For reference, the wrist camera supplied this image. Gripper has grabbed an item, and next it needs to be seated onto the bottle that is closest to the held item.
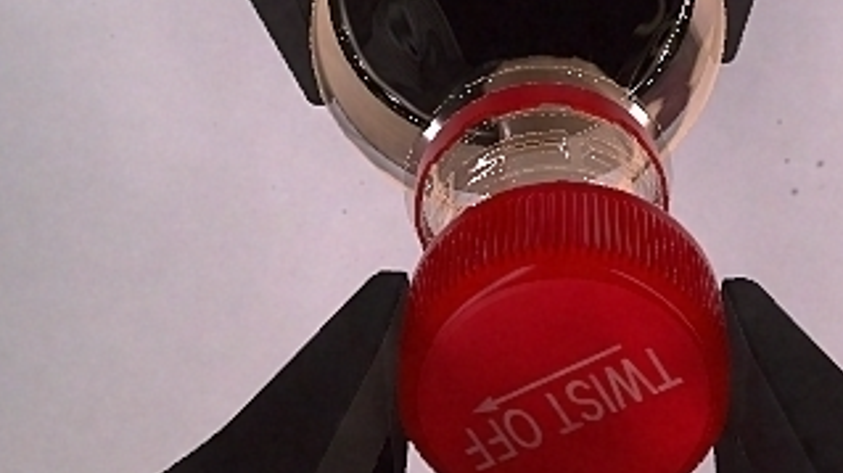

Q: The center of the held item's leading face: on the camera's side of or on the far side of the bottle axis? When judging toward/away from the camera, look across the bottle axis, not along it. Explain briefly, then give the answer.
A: Leading end at [564, 315], bottle at [550, 271]
Gap along the axis ≈ 16.7 mm
Pushed straight on, it lands at [550, 217]
Its miss has a component of 52.9 px towards the camera
Scale that way ≈ 7.67 px/mm
Offset = 52.9 / 7.67 = 6.9 mm
=> Camera's side

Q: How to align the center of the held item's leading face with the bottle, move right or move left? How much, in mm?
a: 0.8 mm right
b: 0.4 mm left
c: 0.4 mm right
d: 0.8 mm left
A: d

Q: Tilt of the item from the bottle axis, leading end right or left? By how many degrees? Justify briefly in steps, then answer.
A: Leading end at [564, 315]
10 mm back along its center line: [563, 383]
If it were straight, that would be at [574, 387]
The difference has a component of 9.9 px left
At about 11.45 px/mm, that's 9.9 / 11.45 = 0.9 mm
Its rear end leans asin(0.9 / 10) = 5° that way, so its leading end points right
=> Right, 5°

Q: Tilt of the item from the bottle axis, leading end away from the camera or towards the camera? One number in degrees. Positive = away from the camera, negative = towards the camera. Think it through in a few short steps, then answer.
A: Leading end at [564, 315]
10 mm back along its center line: [563, 383]
If it were straight, that would be at [574, 387]
The difference has a component of 5.0 px towards the camera
At about 8.91 px/mm, that's 5.0 / 8.91 = 0.6 mm
Its rear end leans asin(0.6 / 10) = 3° that way, so its leading end points away from the camera
=> 3

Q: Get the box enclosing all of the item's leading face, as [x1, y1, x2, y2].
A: [407, 177, 721, 440]
